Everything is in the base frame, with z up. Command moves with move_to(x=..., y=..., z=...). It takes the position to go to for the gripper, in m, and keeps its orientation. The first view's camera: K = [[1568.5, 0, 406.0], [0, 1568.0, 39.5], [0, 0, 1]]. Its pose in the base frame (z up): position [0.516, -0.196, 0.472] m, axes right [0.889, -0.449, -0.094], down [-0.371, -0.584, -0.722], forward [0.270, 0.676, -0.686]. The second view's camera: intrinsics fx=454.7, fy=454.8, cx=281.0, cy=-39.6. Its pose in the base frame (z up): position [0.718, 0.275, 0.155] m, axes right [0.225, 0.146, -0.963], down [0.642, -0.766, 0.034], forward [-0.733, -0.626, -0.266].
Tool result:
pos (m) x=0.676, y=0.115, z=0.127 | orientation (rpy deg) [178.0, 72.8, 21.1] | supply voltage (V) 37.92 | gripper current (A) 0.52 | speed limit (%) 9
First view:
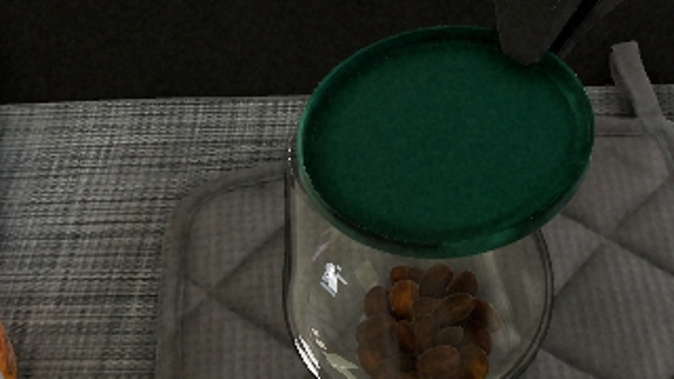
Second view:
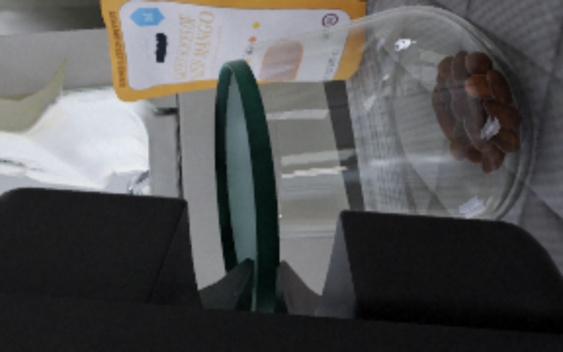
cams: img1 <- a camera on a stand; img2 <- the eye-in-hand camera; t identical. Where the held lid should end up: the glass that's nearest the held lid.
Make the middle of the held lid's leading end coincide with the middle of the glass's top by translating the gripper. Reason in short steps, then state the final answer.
Now at x=0.676, y=0.115, z=0.127
Move by x=-0.011, y=0.011, z=-0.004
x: 0.676 - 0.011 = 0.665
y: 0.115 + 0.011 = 0.126
z: 0.127 - 0.004 = 0.123
So: move_to(x=0.665, y=0.126, z=0.123)
